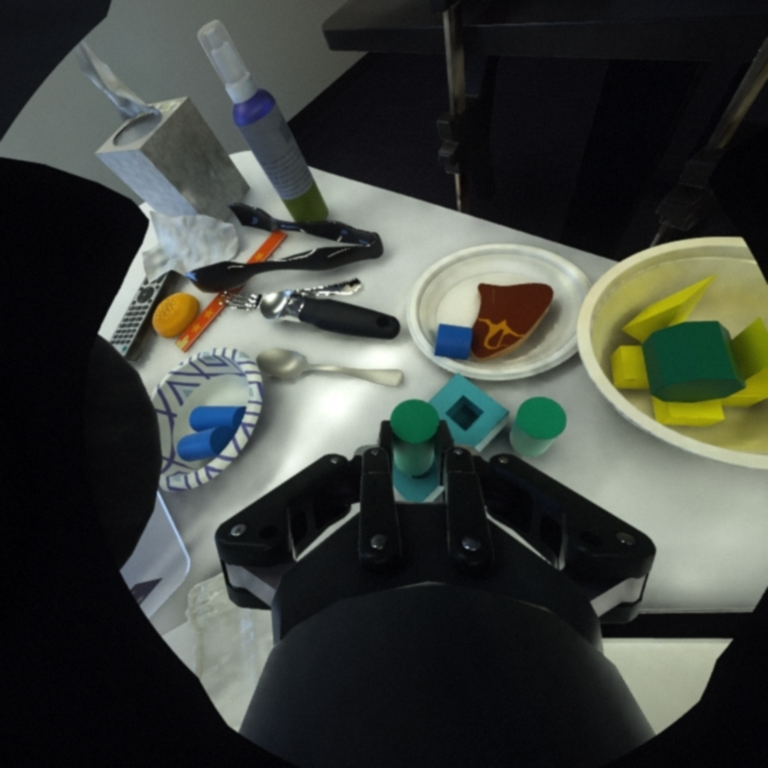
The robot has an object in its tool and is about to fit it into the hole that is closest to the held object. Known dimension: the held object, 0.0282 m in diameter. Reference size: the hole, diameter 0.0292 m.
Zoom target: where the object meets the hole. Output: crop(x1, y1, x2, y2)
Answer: crop(360, 400, 460, 500)
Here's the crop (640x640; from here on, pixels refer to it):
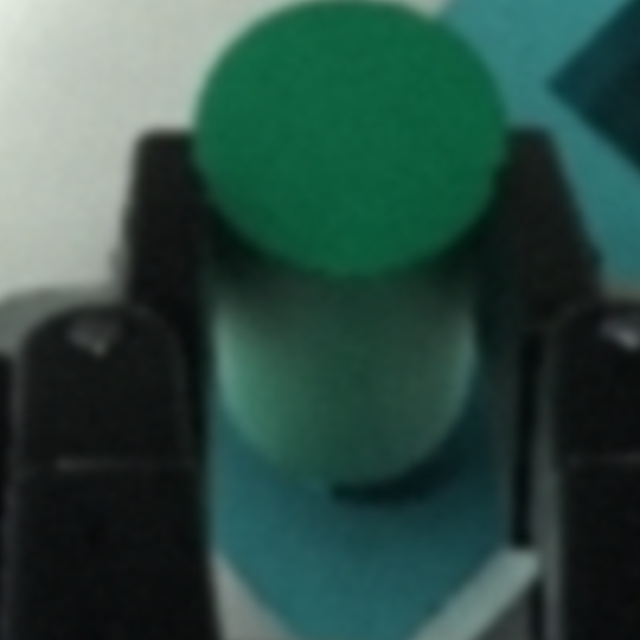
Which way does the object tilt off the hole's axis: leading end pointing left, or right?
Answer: Left
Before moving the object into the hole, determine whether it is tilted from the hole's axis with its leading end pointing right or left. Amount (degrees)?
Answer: 12.1° left
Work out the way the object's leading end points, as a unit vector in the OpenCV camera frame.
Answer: [0.07, 0.56, 0.83]
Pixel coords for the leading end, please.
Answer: (342, 362)
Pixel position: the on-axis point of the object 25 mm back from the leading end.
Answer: (345, 275)
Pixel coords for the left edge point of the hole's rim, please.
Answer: (256, 382)
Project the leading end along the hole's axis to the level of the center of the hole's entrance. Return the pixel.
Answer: (353, 373)
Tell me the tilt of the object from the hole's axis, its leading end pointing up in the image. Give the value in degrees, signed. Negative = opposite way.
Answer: -9.7
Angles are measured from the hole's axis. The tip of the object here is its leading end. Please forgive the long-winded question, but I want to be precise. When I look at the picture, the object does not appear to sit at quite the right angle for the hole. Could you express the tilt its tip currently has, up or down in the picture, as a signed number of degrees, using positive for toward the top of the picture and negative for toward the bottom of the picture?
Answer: -9.7°
